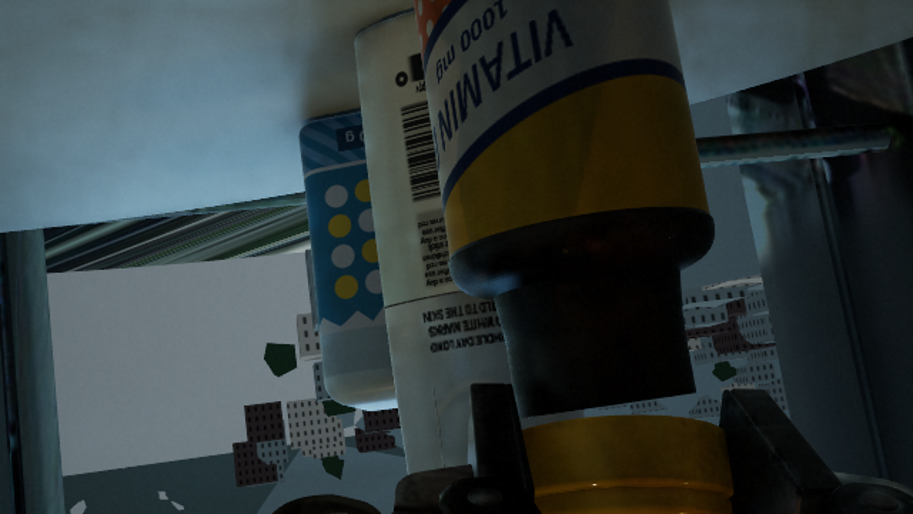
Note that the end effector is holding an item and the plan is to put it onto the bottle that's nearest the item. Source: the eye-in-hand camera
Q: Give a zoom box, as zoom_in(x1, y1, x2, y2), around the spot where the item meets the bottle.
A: zoom_in(440, 154, 800, 514)
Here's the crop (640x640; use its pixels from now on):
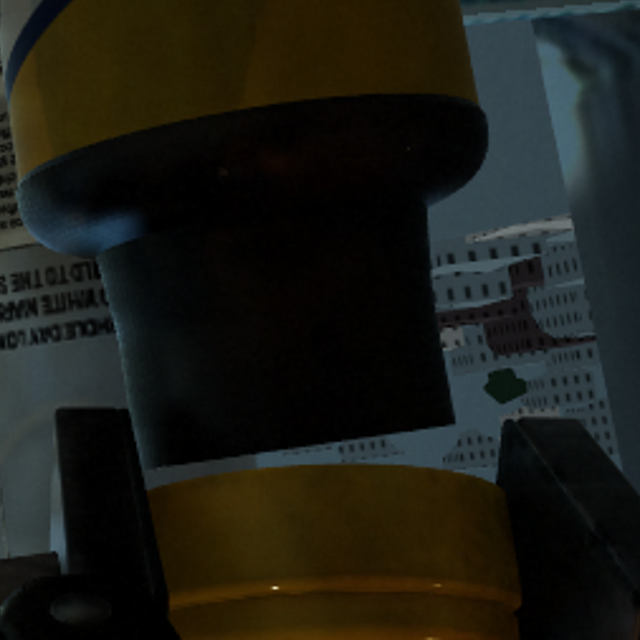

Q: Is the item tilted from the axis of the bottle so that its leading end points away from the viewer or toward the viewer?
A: Away

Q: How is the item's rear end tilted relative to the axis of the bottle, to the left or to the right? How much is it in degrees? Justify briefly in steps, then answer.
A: Leading end at x=300, y=516
10 mm back along its center line: x=309, y=620
If it were straight, that would be at x=316, y=620
The difference has a component of 7.1 px to the left
At about 10.42 px/mm, that's 7.1 / 10.42 = 0.7 mm
Its rear end leans asin(0.7 / 10) = 4° that way, so its leading end points to the right
So: Left, 4 degrees

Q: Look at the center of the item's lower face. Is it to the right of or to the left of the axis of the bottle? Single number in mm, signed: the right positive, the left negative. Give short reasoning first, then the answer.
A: Leading end at x=300, y=516, bottle at x=295, y=449
Gap along the axis ≈ 6.5 mm
Pushed straight on, it lands at x=289, y=449
Its miss has a component of 5.7 px to the left
Scale that way ≈ 10.18 px/mm
Offset = 5.7 / 10.18 = 0.6 mm
So: -0.6

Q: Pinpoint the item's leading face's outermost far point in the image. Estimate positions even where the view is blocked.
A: x=303, y=558

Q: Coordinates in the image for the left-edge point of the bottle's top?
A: x=136, y=470

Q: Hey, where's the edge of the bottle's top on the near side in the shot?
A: x=295, y=449

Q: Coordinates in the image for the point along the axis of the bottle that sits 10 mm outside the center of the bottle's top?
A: x=311, y=551
